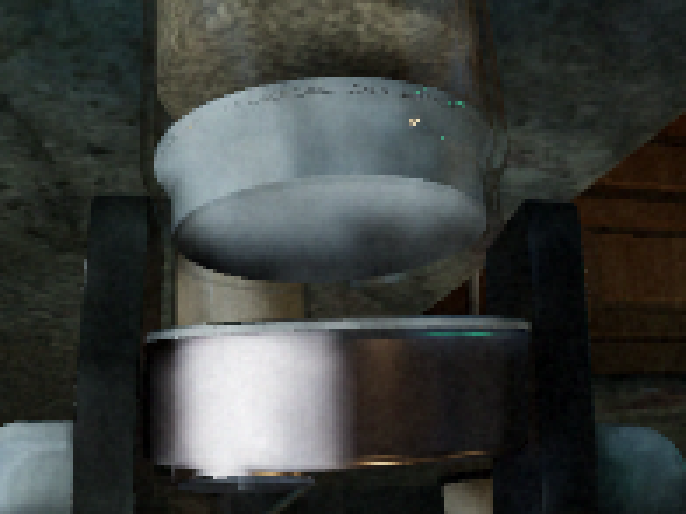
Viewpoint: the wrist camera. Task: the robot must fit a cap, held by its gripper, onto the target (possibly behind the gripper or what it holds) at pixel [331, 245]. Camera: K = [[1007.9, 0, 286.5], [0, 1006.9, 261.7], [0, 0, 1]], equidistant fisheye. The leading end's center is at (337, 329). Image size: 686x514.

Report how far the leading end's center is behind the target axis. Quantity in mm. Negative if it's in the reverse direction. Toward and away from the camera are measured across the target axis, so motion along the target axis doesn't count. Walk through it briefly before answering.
Leading end at (337, 329), target at (331, 245)
Gap along the axis ≈ 9.3 mm
Pushed straight on, it lands at (332, 253)
Its miss has a component of 8.4 px away from the viewer
Scale that way ≈ 2.71 px/mm
Offset = 8.4 / 2.71 = 3.1 mm
Final answer: 3.1
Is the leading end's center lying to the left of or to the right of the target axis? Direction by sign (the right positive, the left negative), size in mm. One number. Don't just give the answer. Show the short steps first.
Leading end at (337, 329), target at (331, 245)
Gap along the axis ≈ 9.3 mm
Pushed straight on, it lands at (332, 253)
Its miss has a component of 0.7 px to the right
Scale that way ≈ 8.52 px/mm
Offset = 0.7 / 8.52 = 0.1 mm
Final answer: 0.1
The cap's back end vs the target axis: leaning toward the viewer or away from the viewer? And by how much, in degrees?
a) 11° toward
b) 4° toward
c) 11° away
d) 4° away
c
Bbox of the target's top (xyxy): [156, 179, 501, 293]
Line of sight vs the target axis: 71°
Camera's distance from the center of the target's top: 11.7 cm
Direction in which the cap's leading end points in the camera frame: [-0.03, -0.99, 0.12]
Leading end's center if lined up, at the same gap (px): (336, 323)
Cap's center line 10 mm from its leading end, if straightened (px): (342, 414)
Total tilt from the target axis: 11°
